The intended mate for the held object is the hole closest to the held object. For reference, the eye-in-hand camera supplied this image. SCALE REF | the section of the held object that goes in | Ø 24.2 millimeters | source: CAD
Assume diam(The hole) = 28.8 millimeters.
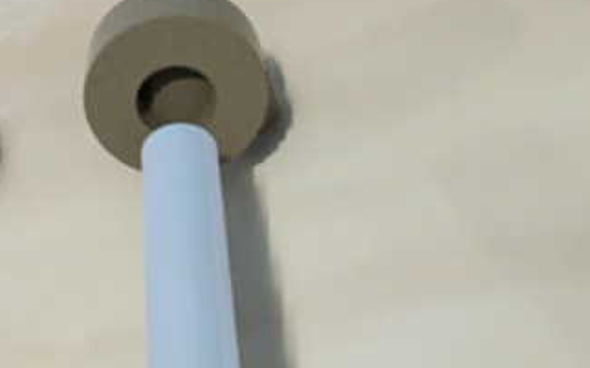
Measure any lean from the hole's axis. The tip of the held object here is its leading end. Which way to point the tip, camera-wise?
Away from the camera.

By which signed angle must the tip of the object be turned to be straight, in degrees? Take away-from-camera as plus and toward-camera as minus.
+9°

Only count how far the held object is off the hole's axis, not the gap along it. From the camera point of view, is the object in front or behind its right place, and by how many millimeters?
In front, 2.8 mm

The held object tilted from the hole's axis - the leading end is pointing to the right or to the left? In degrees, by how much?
Left, 1°

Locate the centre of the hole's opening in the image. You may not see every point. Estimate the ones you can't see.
(176, 102)

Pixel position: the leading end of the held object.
(179, 151)

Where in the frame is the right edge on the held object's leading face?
(217, 148)

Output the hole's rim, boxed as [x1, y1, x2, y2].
[135, 66, 217, 137]

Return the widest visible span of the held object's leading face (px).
75 px

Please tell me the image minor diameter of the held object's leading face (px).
55 px

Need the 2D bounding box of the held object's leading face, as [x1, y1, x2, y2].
[141, 122, 216, 177]

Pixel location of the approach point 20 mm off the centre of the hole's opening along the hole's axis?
(178, 135)

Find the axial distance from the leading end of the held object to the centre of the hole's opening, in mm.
33.4 mm

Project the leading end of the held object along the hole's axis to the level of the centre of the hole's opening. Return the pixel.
(176, 95)

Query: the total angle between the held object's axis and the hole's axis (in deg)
9°
